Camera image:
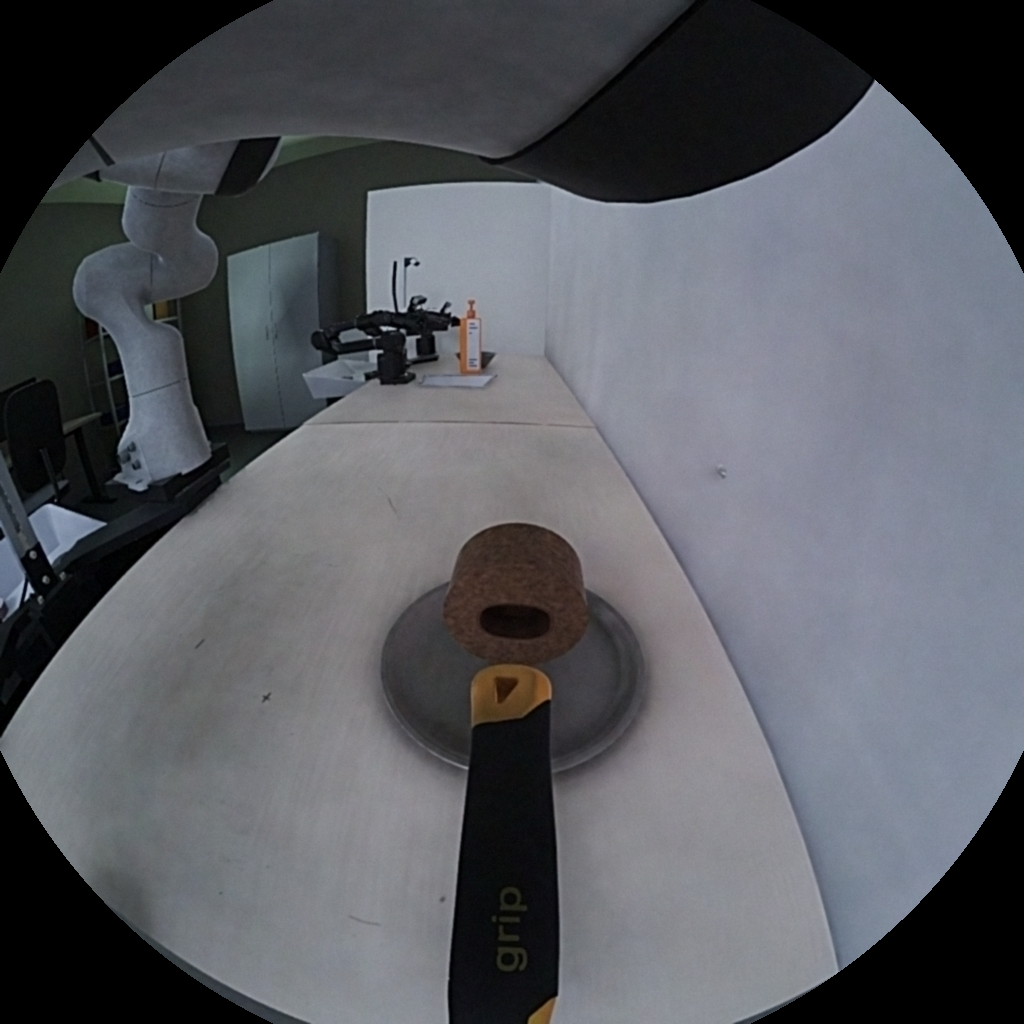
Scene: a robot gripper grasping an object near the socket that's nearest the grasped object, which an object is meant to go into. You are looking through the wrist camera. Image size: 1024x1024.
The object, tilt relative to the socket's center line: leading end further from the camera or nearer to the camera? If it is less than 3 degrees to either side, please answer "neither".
Further
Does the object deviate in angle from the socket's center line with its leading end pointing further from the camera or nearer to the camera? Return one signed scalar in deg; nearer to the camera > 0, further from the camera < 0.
-6
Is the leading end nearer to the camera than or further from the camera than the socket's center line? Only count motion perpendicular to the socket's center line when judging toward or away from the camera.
Nearer
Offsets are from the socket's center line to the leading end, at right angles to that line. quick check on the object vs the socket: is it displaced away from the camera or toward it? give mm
toward the camera, 8 mm
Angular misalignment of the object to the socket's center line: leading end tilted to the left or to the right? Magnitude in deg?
Left, 1 degree
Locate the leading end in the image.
(511, 676)
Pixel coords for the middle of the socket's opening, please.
(514, 622)
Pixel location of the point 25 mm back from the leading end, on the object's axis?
(509, 717)
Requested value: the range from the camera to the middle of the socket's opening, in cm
22.6 cm
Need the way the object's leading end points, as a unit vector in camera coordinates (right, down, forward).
[0.03, -0.40, 0.92]
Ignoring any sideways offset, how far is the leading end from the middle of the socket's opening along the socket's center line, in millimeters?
44 mm
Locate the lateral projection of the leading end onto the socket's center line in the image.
(510, 685)
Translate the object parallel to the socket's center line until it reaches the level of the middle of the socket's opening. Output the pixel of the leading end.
(515, 613)
